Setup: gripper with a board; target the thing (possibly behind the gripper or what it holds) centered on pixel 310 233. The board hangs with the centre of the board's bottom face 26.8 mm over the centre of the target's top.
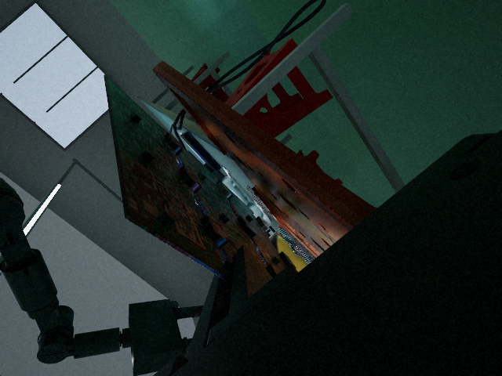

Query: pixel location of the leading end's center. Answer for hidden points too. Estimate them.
[238, 220]
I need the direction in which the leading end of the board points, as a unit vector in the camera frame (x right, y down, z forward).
[0.75, -0.66, -0.08]
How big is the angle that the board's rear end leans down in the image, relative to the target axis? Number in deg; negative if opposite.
-4
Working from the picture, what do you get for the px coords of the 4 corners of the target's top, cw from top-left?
[169, 81], [413, 269], [432, 363], [284, 223]
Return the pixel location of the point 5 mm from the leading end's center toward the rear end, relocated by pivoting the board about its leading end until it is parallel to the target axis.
[233, 225]
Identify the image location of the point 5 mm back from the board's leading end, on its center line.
[233, 224]
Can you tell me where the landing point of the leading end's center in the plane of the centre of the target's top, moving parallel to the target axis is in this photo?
[268, 191]
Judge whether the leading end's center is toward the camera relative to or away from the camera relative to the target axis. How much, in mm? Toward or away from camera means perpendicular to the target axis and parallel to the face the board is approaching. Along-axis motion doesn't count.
Can't tell exactly from this view: probably between 3 mm away and 22 mm away. A closer look or another angle would help.
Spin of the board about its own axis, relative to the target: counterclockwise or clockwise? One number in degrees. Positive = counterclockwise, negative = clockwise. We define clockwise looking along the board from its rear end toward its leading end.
8
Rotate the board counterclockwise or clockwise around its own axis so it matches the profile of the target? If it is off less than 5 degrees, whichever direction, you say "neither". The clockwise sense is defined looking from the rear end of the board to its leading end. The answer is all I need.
Clockwise
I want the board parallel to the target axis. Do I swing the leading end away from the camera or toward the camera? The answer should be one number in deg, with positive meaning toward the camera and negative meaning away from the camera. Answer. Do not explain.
-8
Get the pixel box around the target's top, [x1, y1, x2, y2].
[169, 81, 432, 363]
